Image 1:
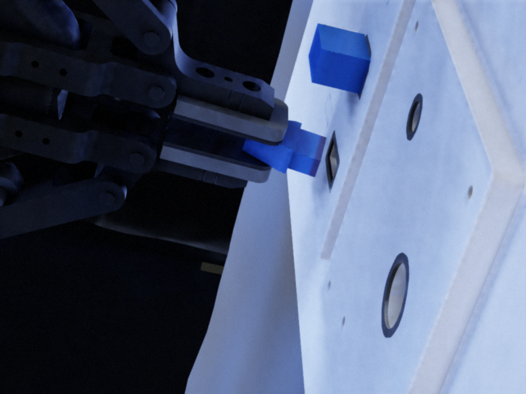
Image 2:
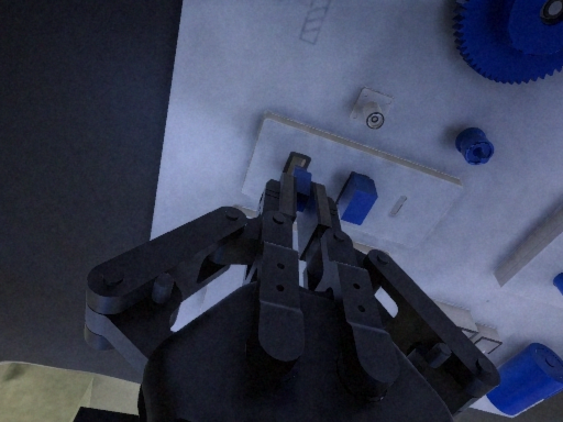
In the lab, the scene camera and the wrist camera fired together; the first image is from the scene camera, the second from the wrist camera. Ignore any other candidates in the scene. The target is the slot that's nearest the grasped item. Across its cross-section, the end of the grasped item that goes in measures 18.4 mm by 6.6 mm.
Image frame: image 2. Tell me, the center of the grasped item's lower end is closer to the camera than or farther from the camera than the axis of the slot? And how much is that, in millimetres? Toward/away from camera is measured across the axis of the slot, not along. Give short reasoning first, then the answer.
Image 2: leading end at (295, 181), slot at (294, 172)
Image 1: leading end at (320, 157), slot at (332, 160)
Let g be the gap along the axis, d the offset away from image 2's camera, and s the offset to the right in image 2
s ≈ 1.0 mm
In image 2 it looks 4.8 mm out along the axis: 0.51 g + 0.86 d = 4.8
In image 1 it looks 4.0 mm out along the axis: 0.98 g - 0.19 d - 0.04 s = 4.0
Solving: g = 4.7 mm, d = 2.8 mm
Answer: 2.8 mm farther
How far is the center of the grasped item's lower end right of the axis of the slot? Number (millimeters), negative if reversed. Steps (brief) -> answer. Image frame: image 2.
Leading end at (295, 181), slot at (294, 172)
Gap along the axis ≈ 4.6 mm
Pushed straight in, it lands at (295, 176)
Its miss has a component of 1.8 px right
Scale that way ≈ 1.78 px/mm
Offset = 1.8 / 1.78 = 1.0 mm
Answer: +1.0
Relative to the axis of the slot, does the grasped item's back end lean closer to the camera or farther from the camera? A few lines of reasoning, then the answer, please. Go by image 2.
Leading end at (295, 181)
20 mm back along its center line: (297, 196)
If it were straight, that would be at (293, 201)
The difference has a component of 5.4 px closer to the camera
At about 1.62 px/mm, that's 5.4 / 1.62 = 3.3 mm
Its back end leans asin(3.3 / 20) = 9° that way, so its leading end points farther from the camera
Answer: closer
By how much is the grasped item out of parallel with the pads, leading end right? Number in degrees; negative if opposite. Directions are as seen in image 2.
+1
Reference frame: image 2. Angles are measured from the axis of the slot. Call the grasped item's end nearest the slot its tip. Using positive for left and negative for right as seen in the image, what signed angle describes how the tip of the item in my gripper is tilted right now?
5°
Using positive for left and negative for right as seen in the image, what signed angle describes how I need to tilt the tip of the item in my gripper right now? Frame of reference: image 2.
-5°
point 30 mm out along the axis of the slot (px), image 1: (246, 142)
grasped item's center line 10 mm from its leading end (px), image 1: (292, 147)
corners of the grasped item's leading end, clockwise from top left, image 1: (326, 137), (320, 160), (314, 177), (320, 153)
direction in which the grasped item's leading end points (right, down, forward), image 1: [0.95, 0.32, 0.01]
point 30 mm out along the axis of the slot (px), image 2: (291, 203)
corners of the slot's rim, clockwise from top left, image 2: (293, 155), (306, 160), (294, 187), (282, 183)
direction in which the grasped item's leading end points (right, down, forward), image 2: [-0.02, -0.46, 0.89]
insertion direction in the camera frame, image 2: [0.08, -0.60, 0.80]
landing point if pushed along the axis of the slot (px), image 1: (333, 159)
